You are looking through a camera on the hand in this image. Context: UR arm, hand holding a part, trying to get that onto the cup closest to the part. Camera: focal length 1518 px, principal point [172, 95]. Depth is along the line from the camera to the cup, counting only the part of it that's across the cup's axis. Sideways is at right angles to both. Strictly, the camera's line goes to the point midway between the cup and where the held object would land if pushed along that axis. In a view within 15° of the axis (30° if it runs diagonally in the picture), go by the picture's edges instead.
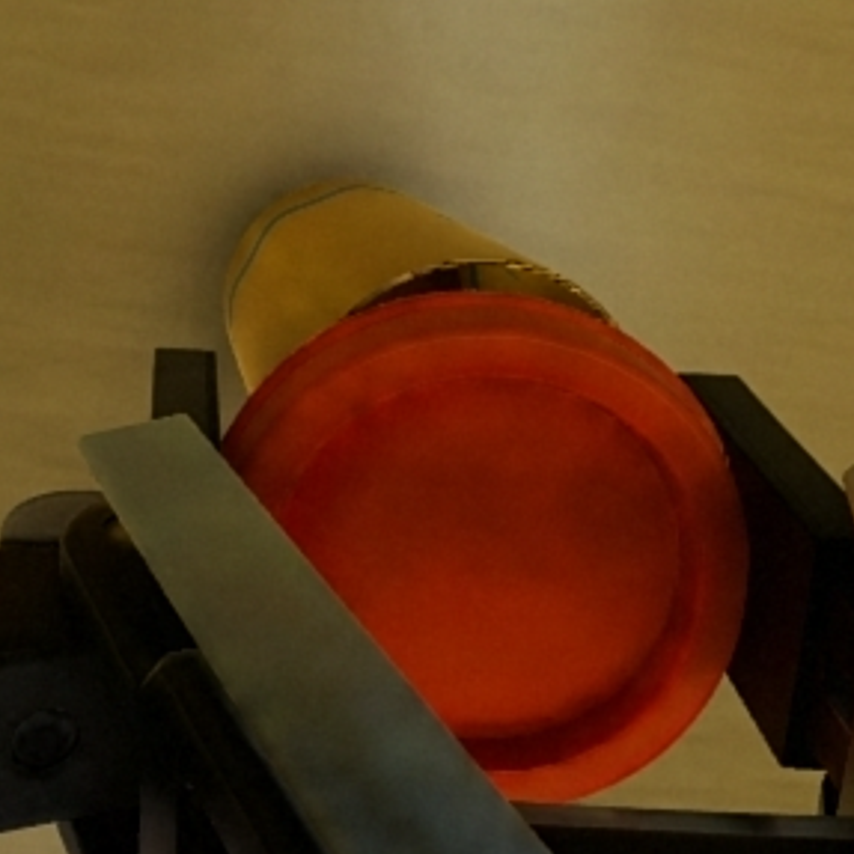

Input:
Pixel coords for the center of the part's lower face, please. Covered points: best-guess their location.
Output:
[467, 543]

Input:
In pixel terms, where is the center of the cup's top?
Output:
[473, 444]

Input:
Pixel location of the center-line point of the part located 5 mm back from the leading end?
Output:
[478, 568]

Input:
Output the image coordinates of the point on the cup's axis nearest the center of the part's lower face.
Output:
[575, 533]

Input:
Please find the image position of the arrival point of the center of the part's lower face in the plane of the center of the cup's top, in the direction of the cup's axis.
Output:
[378, 451]

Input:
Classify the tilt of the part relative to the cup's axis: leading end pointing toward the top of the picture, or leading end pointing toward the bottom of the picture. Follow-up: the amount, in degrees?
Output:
10 degrees up

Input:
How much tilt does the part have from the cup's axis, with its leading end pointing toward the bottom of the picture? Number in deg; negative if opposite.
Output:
-10

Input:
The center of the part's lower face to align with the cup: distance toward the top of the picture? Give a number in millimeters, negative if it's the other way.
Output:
8.0

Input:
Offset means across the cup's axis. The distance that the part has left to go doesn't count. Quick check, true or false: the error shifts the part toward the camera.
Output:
True

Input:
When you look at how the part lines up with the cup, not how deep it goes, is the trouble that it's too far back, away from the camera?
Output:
No

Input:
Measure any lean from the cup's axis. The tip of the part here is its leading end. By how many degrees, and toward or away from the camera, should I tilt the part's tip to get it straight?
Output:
6 degrees, toward the camera.
